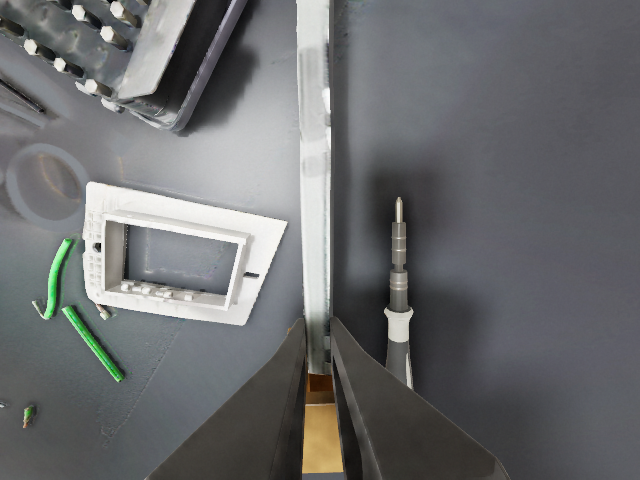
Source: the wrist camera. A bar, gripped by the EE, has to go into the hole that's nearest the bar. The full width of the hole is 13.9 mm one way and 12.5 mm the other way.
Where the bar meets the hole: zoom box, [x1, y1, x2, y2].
[240, 270, 390, 420]
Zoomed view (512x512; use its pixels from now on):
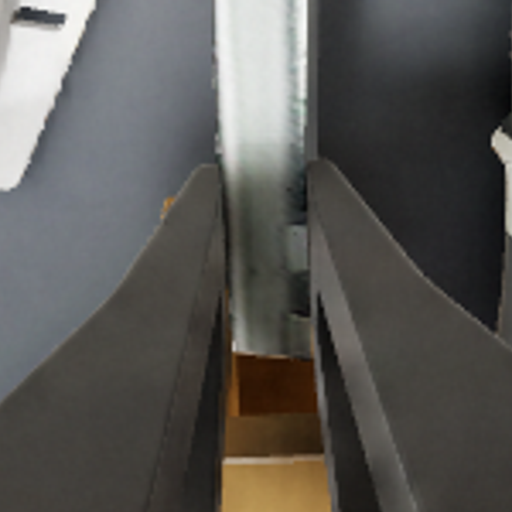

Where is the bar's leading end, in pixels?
(277, 330)

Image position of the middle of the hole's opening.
(279, 373)

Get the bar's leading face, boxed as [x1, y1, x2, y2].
[229, 298, 321, 366]

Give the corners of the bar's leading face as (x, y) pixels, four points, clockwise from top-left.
(247, 298), (321, 304), (311, 366), (229, 358)

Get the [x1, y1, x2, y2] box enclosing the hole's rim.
[228, 334, 332, 416]

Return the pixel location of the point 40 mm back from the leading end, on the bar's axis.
(270, 43)

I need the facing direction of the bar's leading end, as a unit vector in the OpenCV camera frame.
[0.02, 0.98, 0.20]

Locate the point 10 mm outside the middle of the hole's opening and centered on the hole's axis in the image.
(276, 304)

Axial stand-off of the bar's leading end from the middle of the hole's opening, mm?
3 mm

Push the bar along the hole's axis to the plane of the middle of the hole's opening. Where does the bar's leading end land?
(278, 349)

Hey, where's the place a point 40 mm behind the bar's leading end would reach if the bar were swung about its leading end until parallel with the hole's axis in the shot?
(265, 44)

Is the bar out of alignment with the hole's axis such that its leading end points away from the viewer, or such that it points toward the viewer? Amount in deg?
0°

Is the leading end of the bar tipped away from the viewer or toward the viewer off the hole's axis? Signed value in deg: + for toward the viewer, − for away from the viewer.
0

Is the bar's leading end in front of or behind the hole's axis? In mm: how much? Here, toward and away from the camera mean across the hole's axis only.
Behind, 4 mm

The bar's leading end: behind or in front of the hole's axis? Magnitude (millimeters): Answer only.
Behind, 4 mm

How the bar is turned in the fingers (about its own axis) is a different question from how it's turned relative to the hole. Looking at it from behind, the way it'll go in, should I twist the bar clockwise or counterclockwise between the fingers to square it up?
counterclockwise

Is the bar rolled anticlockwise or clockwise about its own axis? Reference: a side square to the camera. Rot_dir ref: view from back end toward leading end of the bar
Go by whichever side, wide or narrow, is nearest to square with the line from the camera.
Clockwise

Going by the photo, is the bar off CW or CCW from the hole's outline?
It's off 9° CW.

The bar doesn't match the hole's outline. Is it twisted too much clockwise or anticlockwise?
clockwise

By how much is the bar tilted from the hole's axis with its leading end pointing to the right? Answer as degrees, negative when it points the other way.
-1

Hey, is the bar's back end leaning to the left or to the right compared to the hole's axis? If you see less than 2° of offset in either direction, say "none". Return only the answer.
none

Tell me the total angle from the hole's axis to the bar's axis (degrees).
1°
